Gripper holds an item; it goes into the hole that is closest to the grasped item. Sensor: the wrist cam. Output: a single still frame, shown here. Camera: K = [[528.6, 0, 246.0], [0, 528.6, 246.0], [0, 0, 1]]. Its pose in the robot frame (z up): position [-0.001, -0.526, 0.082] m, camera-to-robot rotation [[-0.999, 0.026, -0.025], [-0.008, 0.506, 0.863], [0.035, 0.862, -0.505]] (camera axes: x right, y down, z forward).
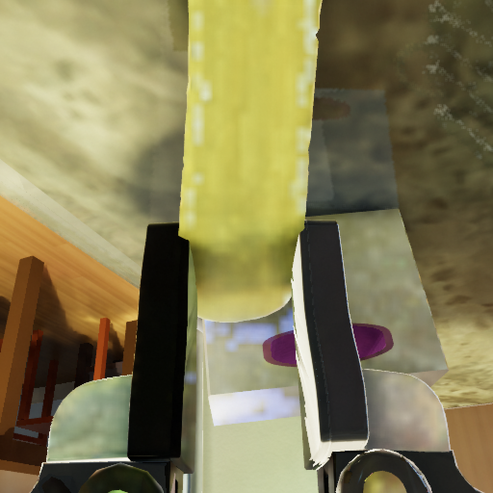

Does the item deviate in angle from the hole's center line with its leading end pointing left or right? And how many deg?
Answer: 1° right
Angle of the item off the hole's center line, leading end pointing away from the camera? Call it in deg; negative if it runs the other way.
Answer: 1
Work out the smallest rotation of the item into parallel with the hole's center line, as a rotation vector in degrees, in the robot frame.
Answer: [1, 0, -1]
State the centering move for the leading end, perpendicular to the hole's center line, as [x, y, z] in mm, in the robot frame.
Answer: [-21.0, 0.0, 4.1]
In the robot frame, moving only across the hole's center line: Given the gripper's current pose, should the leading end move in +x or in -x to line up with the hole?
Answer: -x
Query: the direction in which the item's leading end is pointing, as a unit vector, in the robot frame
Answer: [-0.02, 1.00, -0.02]
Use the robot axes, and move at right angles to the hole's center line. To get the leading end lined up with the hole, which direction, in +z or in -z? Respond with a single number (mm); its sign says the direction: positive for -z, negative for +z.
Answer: -4
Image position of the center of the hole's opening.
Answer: (328,344)
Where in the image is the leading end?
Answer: (239,317)
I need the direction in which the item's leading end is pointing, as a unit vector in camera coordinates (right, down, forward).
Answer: [0.01, 0.49, 0.87]
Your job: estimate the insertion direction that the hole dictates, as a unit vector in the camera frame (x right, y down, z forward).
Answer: [-0.01, 0.51, 0.86]
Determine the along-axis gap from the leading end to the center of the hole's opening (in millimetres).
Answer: 8
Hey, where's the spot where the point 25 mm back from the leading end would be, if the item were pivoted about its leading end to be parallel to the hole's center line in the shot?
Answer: (239,265)
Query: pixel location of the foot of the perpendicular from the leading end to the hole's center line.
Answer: (333,332)
